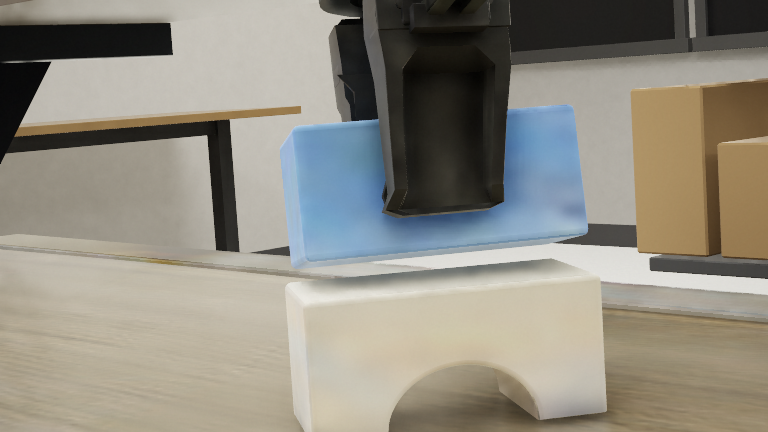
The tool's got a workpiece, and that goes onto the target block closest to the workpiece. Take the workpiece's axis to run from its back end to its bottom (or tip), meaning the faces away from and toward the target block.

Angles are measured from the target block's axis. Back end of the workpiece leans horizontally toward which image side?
Left
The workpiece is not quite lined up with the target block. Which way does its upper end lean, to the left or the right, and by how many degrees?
To the left, 3°
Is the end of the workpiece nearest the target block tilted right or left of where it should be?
right
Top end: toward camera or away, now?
away
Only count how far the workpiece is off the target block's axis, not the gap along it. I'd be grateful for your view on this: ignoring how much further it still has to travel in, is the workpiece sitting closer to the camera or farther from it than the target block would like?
farther
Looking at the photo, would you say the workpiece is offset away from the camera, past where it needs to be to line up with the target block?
Yes
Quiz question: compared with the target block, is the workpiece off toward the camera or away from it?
Away from it
